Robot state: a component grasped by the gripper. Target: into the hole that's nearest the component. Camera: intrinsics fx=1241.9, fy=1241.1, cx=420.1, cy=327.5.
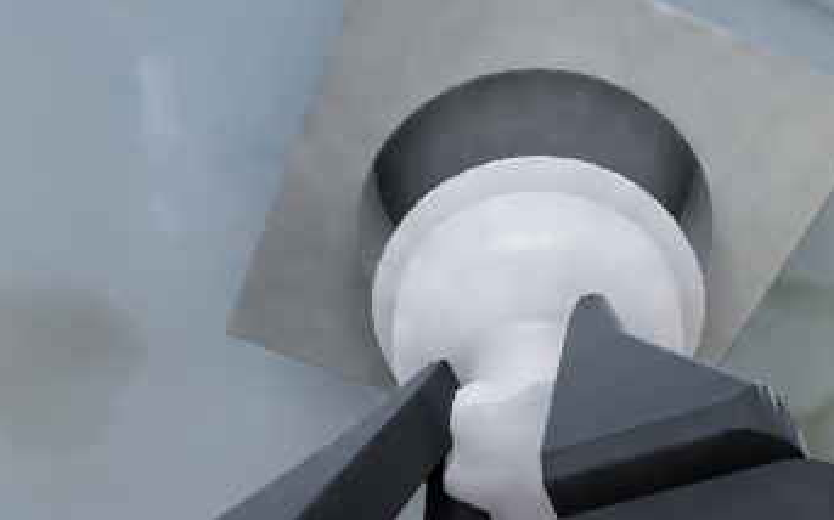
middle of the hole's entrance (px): [533, 237]
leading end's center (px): [536, 304]
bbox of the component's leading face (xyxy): [376, 155, 700, 434]
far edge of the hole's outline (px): [533, 381]
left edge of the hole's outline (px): [357, 238]
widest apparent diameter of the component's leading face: 324 px
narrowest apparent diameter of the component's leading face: 279 px
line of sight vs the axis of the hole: 29°
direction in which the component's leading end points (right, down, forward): [0.08, -0.52, 0.85]
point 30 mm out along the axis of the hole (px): [533, 339]
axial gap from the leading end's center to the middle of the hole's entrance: 5.2 mm
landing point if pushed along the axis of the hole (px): [536, 287]
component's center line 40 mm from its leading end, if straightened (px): [537, 460]

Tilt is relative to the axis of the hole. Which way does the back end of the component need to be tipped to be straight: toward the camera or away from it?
The back end needs to be tipped away from the camera.

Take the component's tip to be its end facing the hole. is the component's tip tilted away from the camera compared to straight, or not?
yes

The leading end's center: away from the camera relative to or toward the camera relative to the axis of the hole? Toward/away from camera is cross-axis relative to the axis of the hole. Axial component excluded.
away

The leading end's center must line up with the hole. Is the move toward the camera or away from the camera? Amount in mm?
toward, 9.6 mm

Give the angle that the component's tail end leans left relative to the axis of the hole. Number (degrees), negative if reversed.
0
